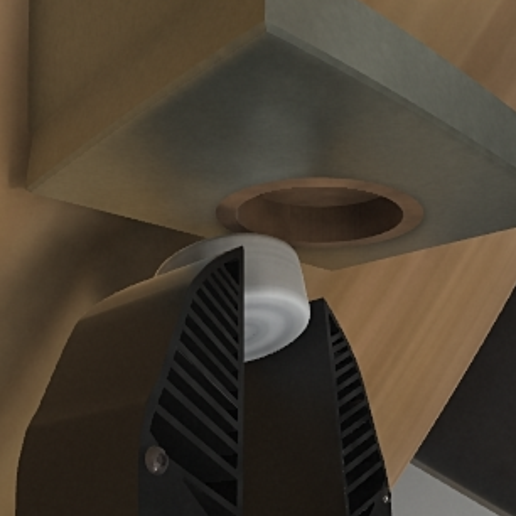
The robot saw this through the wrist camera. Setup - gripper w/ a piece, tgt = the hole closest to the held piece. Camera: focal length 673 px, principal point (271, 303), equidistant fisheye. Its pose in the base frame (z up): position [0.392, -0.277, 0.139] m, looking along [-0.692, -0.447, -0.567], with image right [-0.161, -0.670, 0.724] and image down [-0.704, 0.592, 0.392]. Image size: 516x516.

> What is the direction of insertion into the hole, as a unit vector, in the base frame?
[0.54, -0.69, -0.49]

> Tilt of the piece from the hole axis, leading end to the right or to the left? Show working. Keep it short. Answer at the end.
Leading end at (226, 277)
10 mm back along its center line: (235, 318)
If it were straight, that would be at (224, 324)
The difference has a component of 11.4 px to the right
At about 4.89 px/mm, that's 11.4 / 4.89 = 2.3 mm
Its tail end leans asin(2.3 / 10) = 13° that way, so its leading end points to the left
Answer: Left

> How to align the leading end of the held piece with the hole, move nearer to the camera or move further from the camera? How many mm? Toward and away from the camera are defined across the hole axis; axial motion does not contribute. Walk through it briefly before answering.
Leading end at (226, 277), hole at (319, 217)
Gap along the axis ≈ 8.3 mm
Pushed straight in, it lands at (227, 239)
Its miss has a component of 24.0 px further from the camera
Scale that way ≈ 1.56 px/mm
Offset = 24.0 / 1.56 = 15.4 mm
Answer: Nearer, 15.4 mm

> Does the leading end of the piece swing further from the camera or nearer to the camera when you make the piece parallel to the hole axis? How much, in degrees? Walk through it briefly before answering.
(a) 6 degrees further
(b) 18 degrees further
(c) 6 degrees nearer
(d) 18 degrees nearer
If it were straight, the piece would be seen about 76° from end-on
It's seen about 58° from end-on
Its tail end leans 76 - 58 = 18° nearer to the camera, so its leading end points further from the camera
Answer: d

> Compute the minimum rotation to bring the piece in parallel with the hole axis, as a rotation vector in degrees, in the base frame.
[-14, -16, 6]
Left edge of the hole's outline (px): (235, 215)
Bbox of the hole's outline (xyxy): [236, 186, 403, 242]
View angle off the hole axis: 71 degrees
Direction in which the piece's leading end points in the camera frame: [-0.22, -0.85, 0.48]
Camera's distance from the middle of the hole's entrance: 12.9 cm
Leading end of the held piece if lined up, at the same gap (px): (319, 259)
